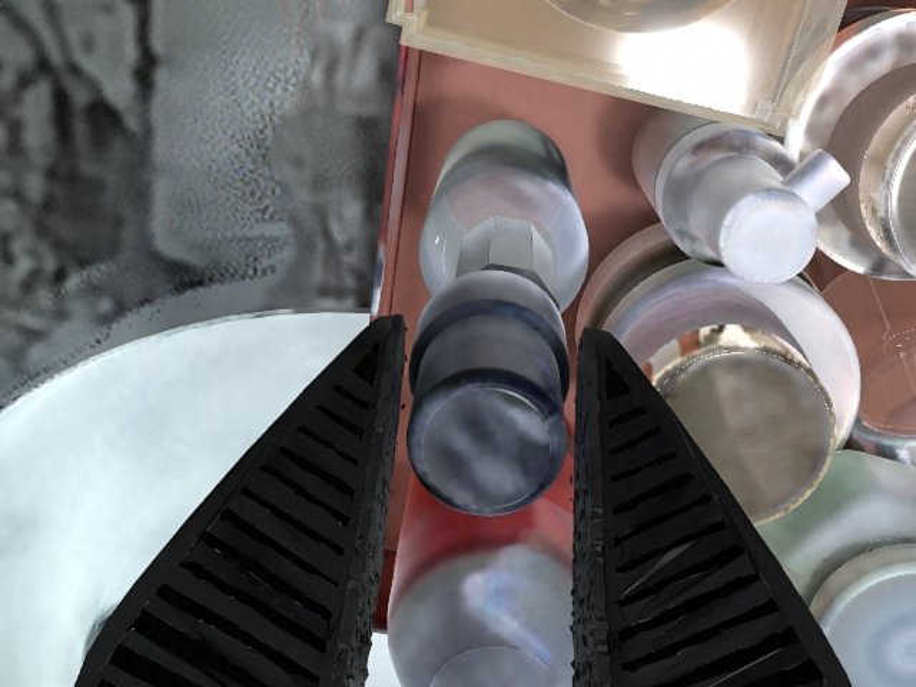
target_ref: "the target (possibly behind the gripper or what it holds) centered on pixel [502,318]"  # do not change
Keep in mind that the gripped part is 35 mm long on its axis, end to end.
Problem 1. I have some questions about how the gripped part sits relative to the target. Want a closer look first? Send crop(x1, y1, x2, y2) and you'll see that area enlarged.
crop(320, 160, 640, 480)
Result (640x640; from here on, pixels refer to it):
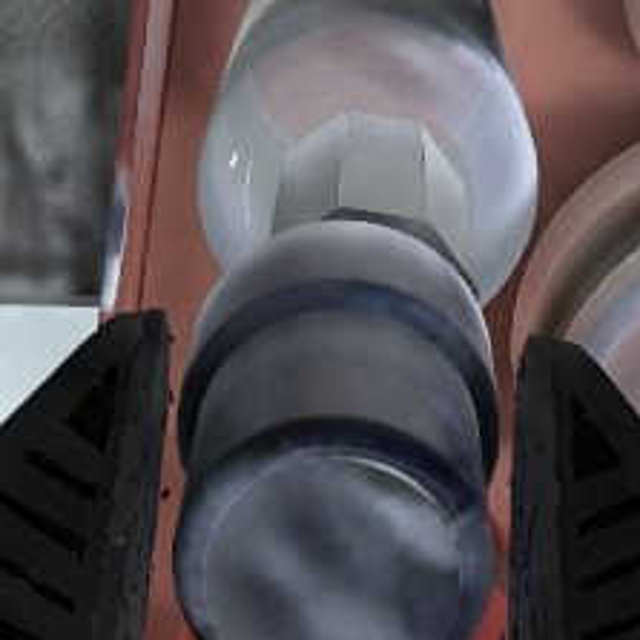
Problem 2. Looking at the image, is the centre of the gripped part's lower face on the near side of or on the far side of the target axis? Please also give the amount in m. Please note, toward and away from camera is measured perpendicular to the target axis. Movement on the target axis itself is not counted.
Far side, 0.0028 m
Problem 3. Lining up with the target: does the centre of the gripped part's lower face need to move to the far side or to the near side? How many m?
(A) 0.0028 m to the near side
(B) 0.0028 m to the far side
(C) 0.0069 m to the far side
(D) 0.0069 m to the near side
A
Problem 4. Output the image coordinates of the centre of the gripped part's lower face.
(340, 364)
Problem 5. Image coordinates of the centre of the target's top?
(365, 316)
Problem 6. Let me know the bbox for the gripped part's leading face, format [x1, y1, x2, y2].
[191, 221, 490, 501]
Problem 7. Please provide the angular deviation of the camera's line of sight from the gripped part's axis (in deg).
20°
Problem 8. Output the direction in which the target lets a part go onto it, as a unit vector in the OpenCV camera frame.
[0.04, -0.33, 0.94]
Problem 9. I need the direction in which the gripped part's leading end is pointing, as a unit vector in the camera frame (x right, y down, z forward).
[0.04, -0.34, 0.94]
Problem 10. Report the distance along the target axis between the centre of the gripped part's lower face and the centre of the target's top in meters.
0.0026 m
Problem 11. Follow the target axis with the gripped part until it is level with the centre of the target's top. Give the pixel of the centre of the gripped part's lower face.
(341, 352)
